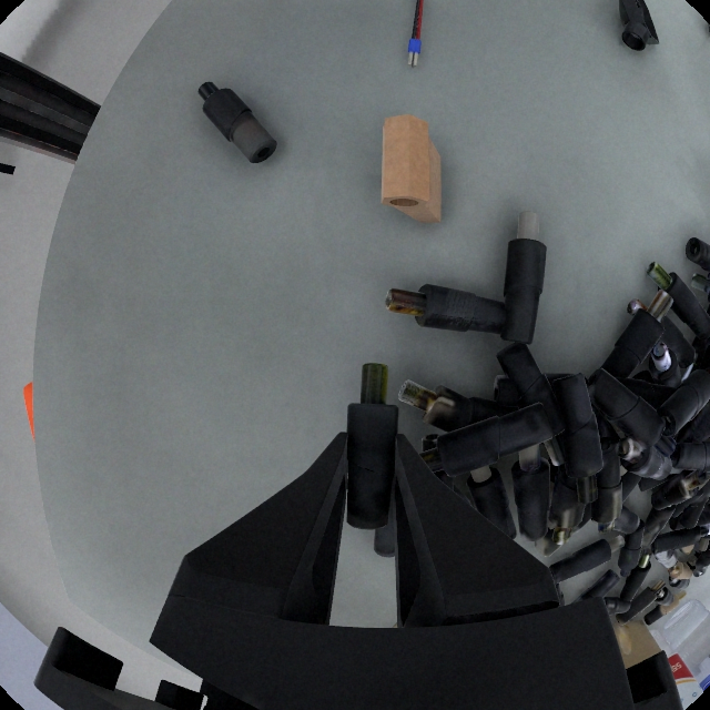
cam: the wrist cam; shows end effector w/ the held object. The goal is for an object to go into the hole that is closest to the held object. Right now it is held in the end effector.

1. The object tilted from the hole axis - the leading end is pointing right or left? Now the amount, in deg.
left, 1°
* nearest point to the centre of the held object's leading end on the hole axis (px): [397, 366]

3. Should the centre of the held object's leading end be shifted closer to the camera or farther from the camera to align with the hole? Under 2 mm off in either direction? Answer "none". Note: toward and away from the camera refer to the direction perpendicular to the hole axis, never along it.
none
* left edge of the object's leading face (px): [361, 364]

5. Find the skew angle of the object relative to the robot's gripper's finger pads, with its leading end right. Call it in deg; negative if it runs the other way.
1
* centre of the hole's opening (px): [404, 202]

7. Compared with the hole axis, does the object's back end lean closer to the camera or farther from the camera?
closer
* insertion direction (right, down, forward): [0.04, -0.98, -0.19]
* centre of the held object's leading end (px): [375, 364]
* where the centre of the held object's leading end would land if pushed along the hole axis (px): [381, 202]
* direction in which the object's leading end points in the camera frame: [0.05, -0.99, 0.16]
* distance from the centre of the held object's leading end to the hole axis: 7.9 mm
